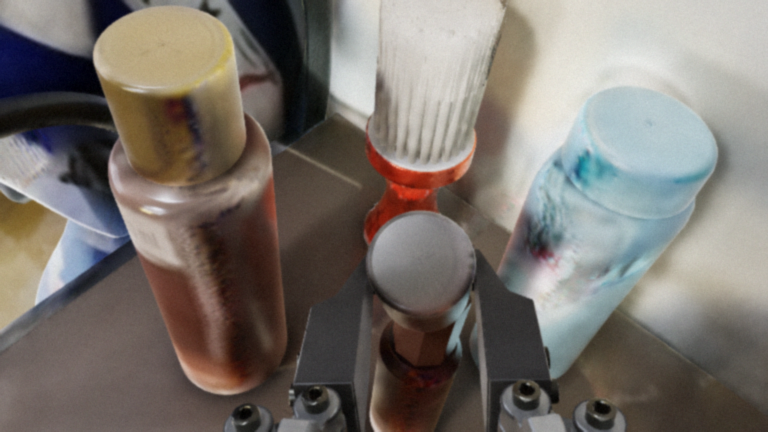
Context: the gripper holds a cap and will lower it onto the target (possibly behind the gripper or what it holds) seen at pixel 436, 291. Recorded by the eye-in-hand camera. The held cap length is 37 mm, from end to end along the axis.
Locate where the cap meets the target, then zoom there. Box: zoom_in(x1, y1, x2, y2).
zoom_in(300, 130, 570, 400)
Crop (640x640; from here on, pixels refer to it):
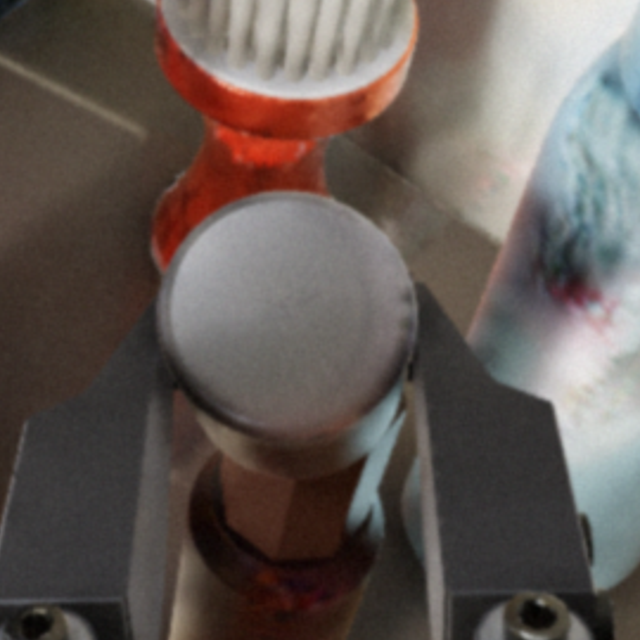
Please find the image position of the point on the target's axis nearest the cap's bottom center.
[329, 360]
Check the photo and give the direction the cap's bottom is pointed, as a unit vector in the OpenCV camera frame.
[0.10, 0.31, 0.95]
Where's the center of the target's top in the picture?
[323, 382]
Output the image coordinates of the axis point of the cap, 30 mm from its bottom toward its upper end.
[283, 322]
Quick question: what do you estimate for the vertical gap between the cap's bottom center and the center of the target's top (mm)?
5.8 mm
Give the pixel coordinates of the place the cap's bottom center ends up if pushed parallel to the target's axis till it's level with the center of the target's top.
[288, 394]
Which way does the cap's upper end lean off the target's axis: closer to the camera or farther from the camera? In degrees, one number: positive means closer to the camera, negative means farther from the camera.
+22
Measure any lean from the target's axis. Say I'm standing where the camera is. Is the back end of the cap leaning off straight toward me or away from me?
Toward
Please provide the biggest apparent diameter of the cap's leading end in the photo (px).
215 px
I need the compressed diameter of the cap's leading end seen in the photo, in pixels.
208 px
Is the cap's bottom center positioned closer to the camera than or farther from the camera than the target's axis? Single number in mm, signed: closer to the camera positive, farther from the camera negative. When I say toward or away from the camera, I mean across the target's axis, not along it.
+3.4
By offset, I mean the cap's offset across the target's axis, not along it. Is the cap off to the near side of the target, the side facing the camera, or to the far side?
near
